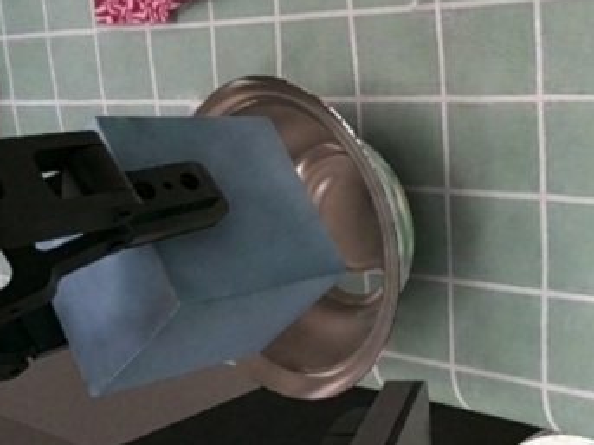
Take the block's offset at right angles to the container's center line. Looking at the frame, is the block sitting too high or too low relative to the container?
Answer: Too high

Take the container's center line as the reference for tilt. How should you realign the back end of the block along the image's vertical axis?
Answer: Tilt it down

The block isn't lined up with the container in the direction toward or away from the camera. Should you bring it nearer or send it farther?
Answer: Farther
